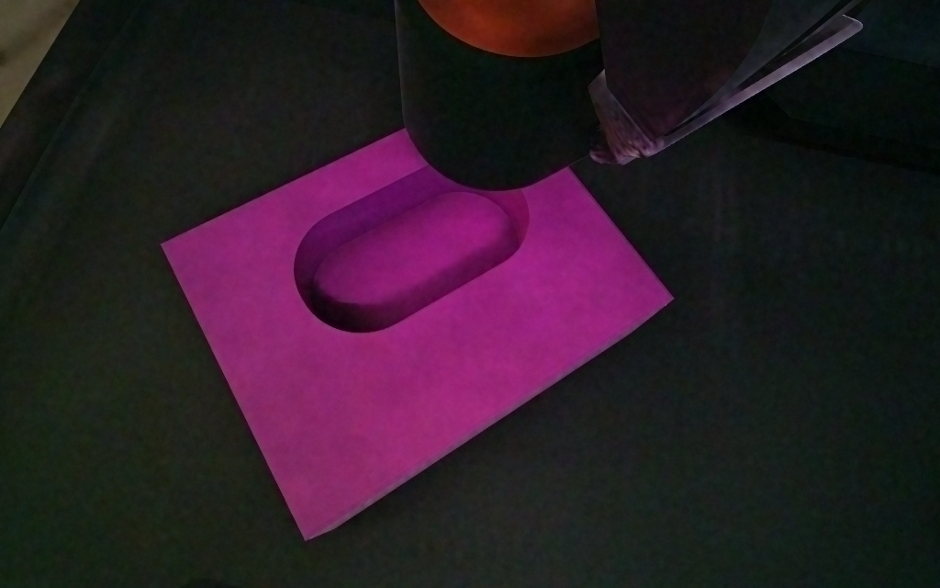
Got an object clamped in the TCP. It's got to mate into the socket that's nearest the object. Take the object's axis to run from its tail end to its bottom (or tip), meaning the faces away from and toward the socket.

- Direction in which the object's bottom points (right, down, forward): [-0.07, 0.34, 0.94]
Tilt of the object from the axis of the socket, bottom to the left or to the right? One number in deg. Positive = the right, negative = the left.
-1.1
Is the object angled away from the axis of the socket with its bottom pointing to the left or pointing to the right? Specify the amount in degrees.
Left, 1.1°
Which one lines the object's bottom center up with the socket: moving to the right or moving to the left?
Left
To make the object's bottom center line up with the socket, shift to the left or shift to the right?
Left
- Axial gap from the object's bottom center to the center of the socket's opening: 43 mm
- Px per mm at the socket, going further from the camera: 3.2
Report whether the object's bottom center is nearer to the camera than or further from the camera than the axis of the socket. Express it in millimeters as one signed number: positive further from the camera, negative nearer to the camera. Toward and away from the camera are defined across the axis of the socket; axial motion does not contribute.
+19
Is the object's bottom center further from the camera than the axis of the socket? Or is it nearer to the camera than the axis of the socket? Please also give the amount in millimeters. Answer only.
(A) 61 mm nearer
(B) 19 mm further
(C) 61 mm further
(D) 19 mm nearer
B
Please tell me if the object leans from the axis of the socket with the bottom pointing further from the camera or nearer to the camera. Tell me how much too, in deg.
Further, 0.6°
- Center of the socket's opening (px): [415, 238]
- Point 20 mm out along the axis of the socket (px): [412, 201]
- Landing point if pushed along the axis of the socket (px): [522, 193]
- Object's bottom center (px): [552, 88]
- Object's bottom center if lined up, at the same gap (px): [406, 143]
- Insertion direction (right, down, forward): [-0.06, 0.35, 0.94]
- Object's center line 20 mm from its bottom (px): [577, 9]
